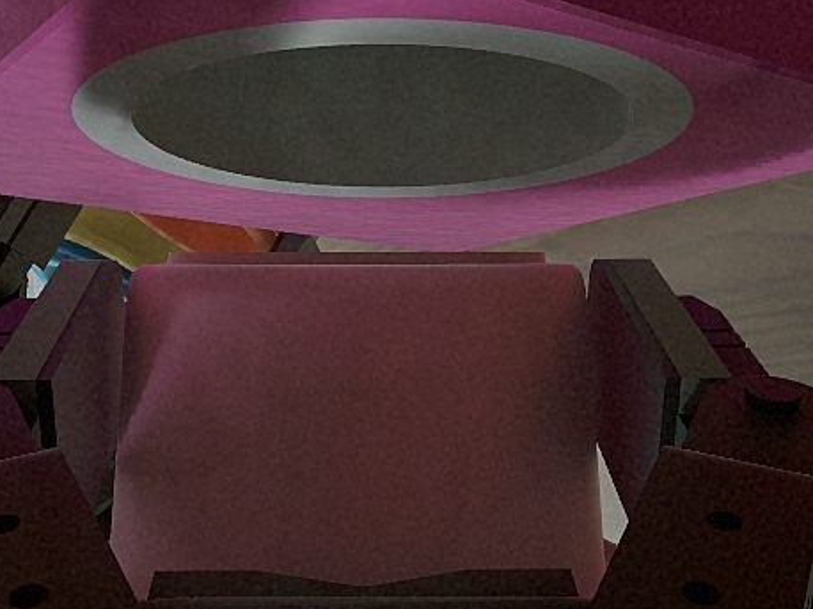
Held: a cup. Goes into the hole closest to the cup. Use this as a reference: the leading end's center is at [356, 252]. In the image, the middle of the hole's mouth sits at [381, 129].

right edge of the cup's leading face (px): [558, 252]
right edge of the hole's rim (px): [628, 130]
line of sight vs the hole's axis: 74°
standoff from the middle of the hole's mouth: 14.9 mm
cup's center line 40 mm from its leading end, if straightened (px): [355, 573]
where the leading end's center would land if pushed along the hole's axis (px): [357, 141]
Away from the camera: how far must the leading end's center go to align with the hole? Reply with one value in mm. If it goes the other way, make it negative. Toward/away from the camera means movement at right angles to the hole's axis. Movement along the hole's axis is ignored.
-5.4
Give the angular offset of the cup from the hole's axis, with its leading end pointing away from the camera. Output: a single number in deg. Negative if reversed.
-10
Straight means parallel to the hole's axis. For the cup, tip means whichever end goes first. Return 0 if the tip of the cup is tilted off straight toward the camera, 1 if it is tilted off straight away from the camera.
0
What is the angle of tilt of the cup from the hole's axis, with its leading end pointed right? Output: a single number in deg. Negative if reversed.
0
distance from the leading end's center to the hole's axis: 6.3 mm
